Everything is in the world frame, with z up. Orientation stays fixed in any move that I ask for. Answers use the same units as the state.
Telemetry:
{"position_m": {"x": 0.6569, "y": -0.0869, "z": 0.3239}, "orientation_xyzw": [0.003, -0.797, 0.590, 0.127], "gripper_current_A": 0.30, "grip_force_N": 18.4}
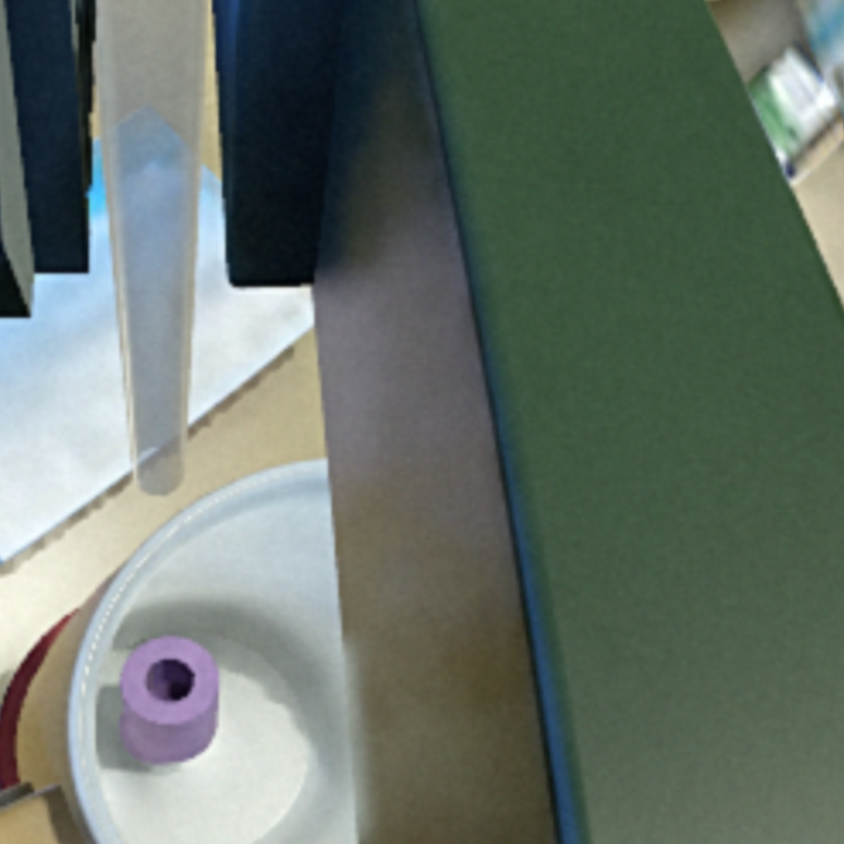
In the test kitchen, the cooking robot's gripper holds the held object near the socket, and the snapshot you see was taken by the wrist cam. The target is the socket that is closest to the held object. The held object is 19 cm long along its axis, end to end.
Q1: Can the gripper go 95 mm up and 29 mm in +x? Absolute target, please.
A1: {"x": 0.6859, "y": -0.0869, "z": 0.4189}
